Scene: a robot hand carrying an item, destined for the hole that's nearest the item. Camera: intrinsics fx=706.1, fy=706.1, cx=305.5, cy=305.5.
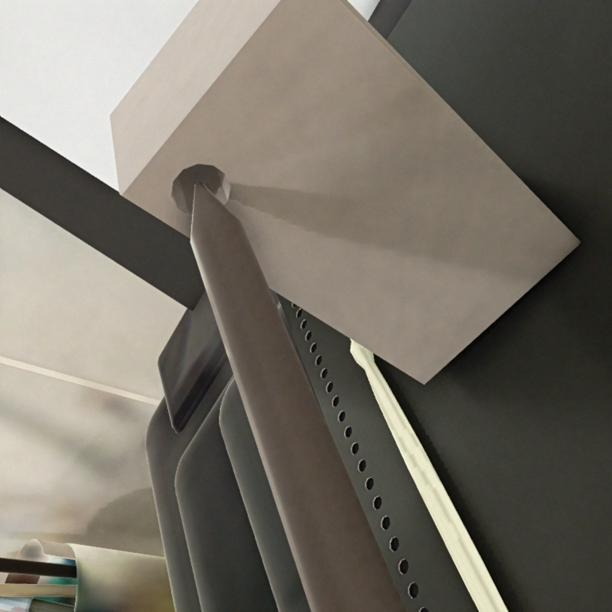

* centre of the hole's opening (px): (201, 191)
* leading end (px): (197, 183)
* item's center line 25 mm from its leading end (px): (234, 280)
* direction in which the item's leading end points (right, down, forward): [-0.31, -0.66, 0.68]
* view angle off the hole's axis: 28.3°
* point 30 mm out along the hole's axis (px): (234, 294)

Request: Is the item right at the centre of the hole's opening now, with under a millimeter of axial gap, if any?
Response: yes
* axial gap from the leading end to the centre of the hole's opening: 0.5 mm
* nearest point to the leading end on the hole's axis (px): (201, 192)
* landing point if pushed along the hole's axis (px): (197, 181)
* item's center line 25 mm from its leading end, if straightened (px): (224, 265)

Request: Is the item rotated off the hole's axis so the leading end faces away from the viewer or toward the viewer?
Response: toward

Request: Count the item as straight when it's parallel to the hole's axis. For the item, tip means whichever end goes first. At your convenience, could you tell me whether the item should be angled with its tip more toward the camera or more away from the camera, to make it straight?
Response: Away

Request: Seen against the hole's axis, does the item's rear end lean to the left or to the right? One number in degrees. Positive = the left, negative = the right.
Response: -1.7

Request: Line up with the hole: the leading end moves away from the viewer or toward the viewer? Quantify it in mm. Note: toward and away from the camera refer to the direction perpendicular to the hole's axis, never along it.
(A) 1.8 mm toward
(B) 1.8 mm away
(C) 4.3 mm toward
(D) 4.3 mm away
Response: B

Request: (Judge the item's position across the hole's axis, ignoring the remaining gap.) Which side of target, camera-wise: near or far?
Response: Near.
